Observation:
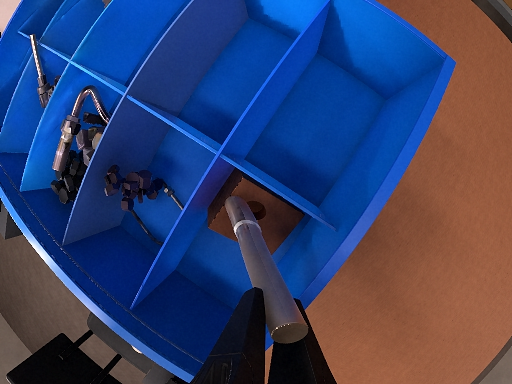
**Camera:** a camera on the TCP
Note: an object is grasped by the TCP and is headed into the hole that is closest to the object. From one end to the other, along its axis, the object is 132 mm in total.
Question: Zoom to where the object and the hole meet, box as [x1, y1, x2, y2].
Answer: [180, 160, 290, 270]
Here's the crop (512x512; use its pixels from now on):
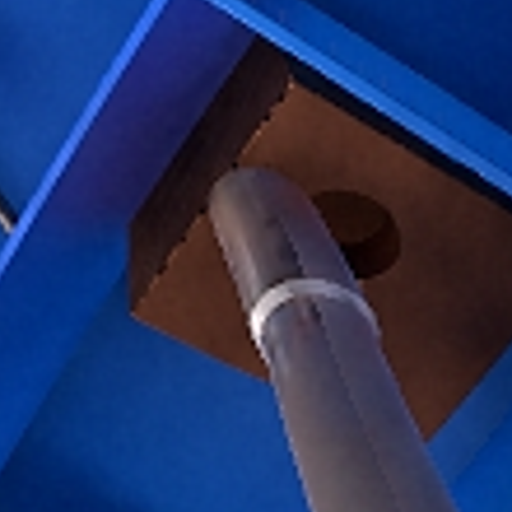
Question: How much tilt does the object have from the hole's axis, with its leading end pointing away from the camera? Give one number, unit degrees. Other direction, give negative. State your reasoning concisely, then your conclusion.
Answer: Leading end at (261, 207)
50 mm back along its center line: (318, 348)
If it were straight, that would be at (299, 359)
The difference has a component of 3.8 px towards the camera
At about 5.62 px/mm, that's 3.8 / 5.62 = 0.7 mm
Its tail end leans asin(0.7 / 50) = 1° that way, so its leading end points away from the camera
Answer: 1
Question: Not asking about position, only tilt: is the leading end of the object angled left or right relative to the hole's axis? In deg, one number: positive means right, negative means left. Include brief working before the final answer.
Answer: Leading end at (261, 207)
50 mm back along its center line: (318, 348)
If it were straight, that would be at (299, 359)
The difference has a component of 21.1 px right
At about 6.87 px/mm, that's 21.1 / 6.87 = 3.1 mm
Its tail end leans asin(3.1 / 50) = 4° that way, so its leading end points left
Answer: -4
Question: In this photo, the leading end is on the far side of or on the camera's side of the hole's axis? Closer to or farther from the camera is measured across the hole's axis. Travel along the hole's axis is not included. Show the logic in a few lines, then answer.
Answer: Leading end at (261, 207), hole at (346, 235)
Gap along the axis ≈ 7.1 mm
Pushed straight in, it lands at (256, 190)
Its miss has a component of 70.1 px towards the camera
Scale that way ≈ 4.59 px/mm
Offset = 70.1 / 4.59 = 15.3 mm
Answer: camera's side
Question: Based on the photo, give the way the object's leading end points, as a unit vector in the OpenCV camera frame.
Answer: [-0.24, -0.37, 0.90]
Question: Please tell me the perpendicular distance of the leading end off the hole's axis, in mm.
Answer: 20.6
